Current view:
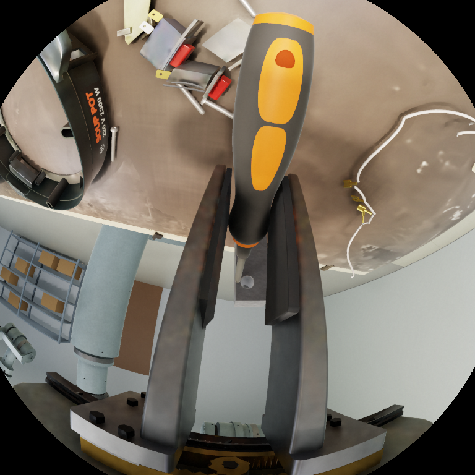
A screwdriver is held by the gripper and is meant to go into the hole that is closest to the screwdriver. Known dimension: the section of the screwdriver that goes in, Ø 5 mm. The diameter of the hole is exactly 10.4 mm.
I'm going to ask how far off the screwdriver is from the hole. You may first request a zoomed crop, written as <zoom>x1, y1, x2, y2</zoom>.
<zoom>200, 250, 300, 350</zoom>
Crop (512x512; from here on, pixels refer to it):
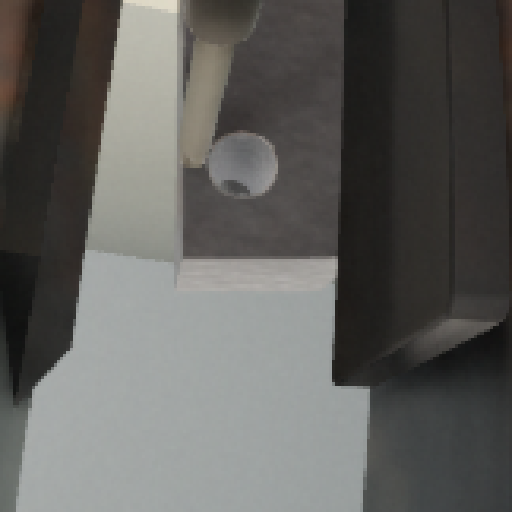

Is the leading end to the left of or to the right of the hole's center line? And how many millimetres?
Left, 8 mm

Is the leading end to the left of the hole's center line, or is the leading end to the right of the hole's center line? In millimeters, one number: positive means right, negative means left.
-8

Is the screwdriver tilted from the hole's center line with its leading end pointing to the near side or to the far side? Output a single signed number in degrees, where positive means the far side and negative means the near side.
-6.6

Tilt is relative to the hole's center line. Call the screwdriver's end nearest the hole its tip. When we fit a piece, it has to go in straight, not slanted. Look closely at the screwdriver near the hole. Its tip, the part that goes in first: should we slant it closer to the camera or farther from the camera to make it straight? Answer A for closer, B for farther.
B
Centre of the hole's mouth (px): (242, 164)
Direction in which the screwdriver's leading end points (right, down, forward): [-0.08, 0.57, 0.82]
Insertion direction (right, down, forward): [-0.05, 0.48, 0.88]
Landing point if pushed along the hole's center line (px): (190, 163)
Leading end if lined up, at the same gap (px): (242, 164)
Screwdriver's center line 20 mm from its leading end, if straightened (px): (196, 125)
